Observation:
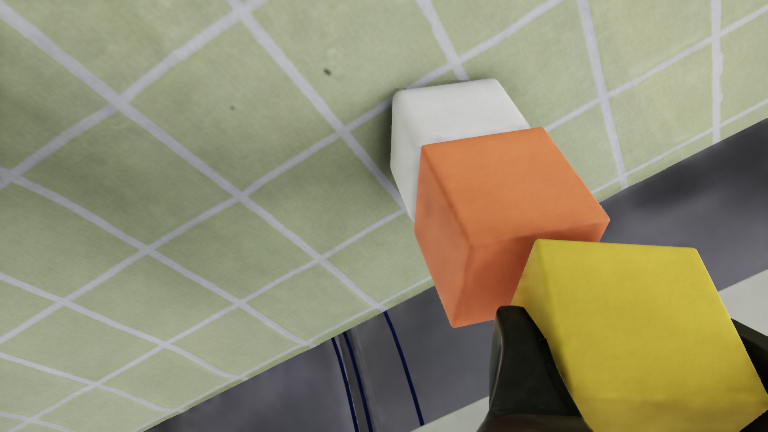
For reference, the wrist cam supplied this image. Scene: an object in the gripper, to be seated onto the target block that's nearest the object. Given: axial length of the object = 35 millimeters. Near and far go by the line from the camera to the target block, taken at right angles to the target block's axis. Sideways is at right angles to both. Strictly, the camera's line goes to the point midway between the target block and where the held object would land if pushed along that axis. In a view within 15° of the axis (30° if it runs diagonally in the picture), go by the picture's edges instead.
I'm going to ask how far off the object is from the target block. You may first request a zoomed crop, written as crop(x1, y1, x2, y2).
crop(348, 12, 768, 432)
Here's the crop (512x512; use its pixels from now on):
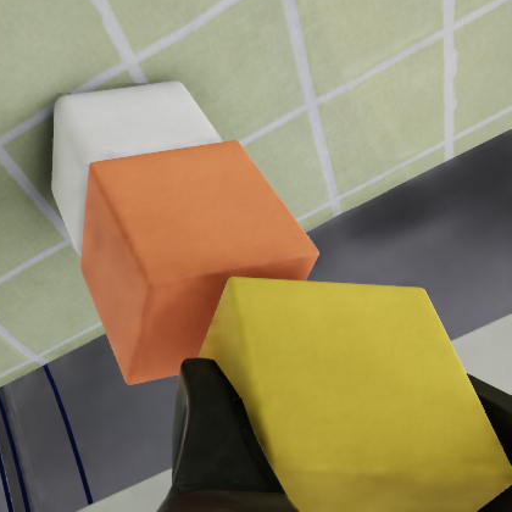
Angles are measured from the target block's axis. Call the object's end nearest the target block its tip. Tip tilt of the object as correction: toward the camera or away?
As correction, the tip should be tilted 10° toward the camera.
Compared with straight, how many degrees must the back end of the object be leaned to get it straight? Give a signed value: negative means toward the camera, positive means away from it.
+10°
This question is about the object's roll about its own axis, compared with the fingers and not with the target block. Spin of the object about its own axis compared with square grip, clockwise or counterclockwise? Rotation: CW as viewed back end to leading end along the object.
Clockwise
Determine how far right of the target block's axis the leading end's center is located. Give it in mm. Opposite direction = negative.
12
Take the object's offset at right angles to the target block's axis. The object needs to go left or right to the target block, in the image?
Left
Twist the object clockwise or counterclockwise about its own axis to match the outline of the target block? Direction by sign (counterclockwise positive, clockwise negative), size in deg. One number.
2
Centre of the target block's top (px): x=217, y=325
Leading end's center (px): x=294, y=337
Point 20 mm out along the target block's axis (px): x=264, y=412
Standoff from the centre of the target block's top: 9 mm
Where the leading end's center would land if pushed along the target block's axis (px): x=271, y=299
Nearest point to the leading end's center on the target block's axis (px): x=238, y=363
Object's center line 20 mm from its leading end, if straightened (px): x=353, y=432
